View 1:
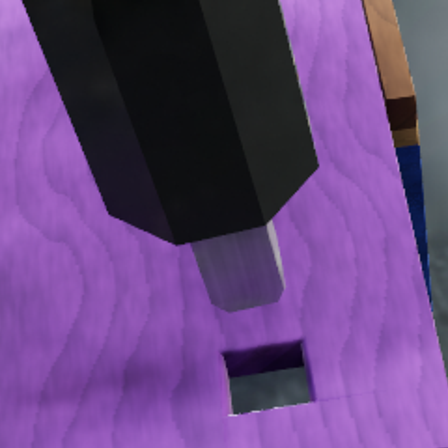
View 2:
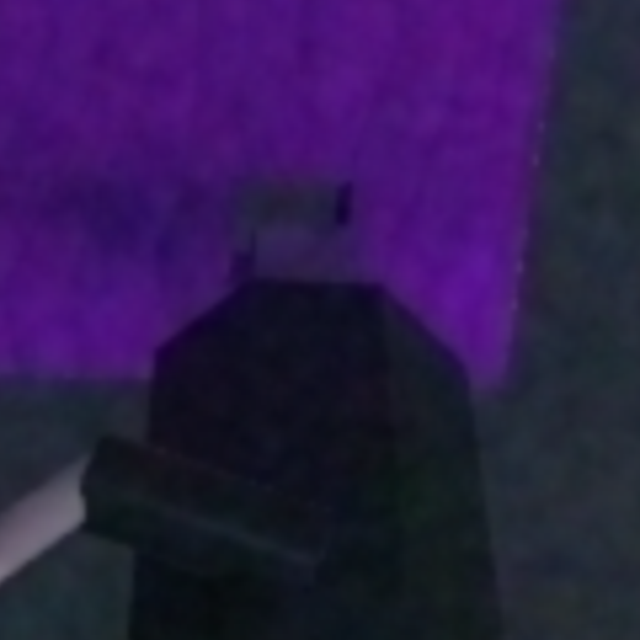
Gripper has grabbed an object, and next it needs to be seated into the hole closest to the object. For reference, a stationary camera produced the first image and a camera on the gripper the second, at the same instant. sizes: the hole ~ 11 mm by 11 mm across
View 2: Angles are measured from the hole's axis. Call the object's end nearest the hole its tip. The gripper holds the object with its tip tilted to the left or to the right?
The tip is tilted to the right.

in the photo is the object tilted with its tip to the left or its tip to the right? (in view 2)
right

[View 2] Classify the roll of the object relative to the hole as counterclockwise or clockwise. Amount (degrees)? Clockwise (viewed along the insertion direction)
Counterclockwise, 1.5°

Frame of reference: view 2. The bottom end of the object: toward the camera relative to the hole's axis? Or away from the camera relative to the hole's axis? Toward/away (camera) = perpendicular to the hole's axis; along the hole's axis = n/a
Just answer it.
Toward

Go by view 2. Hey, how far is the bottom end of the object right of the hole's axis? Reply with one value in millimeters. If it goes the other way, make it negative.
+1.2

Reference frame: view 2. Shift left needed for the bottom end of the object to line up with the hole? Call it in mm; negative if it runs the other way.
+1.2

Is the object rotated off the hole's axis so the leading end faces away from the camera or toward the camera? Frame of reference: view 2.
Toward

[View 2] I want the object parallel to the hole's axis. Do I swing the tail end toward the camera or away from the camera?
Toward
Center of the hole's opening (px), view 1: (265, 374)
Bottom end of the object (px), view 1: (250, 289)
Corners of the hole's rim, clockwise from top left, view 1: (220, 350), (302, 337), (312, 399), (226, 412)
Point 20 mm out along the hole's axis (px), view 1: (244, 271)
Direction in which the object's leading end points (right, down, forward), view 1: [0.13, 0.58, 0.81]
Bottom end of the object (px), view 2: (302, 253)
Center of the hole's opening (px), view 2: (287, 233)
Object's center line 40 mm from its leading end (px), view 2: (308, 532)
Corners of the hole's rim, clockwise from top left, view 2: (234, 180), (350, 184), (339, 285), (226, 281)
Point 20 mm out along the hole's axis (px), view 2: (305, 339)
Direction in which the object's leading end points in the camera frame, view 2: [0.04, -0.49, 0.87]
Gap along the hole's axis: 12.2 mm
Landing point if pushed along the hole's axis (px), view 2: (292, 193)
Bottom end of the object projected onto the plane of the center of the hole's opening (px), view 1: (262, 350)

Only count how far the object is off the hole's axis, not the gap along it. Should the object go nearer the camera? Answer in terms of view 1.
Yes

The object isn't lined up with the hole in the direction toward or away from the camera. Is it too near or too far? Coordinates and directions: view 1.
Too far
